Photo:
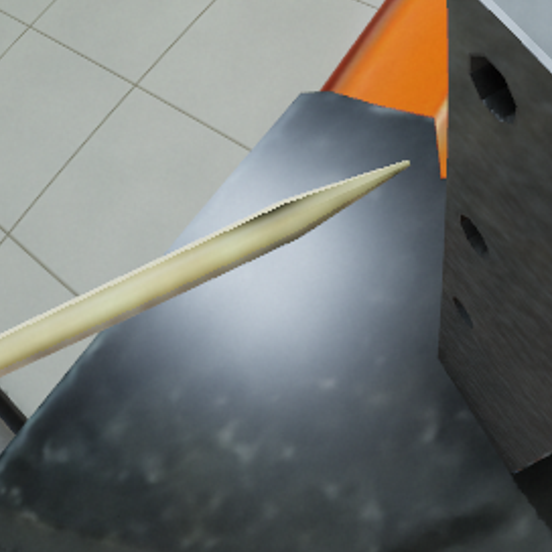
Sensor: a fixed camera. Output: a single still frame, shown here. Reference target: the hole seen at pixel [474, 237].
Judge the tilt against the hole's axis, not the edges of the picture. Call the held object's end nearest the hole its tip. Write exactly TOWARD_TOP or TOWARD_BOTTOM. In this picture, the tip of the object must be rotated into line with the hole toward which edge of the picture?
TOWARD_TOP
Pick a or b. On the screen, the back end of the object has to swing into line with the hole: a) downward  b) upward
a
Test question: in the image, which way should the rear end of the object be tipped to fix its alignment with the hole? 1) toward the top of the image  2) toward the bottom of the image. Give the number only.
2
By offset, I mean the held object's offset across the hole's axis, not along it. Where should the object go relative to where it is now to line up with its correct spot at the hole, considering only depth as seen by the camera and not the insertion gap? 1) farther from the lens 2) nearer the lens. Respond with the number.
2
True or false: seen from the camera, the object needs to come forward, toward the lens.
True
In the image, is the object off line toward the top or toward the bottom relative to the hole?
Toward the top
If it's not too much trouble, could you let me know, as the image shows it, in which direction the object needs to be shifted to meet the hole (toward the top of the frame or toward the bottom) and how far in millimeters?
Toward the bottom of the frame, 12 mm
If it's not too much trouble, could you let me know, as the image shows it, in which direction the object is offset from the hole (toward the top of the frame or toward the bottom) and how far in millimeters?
Toward the top of the frame, 12 mm
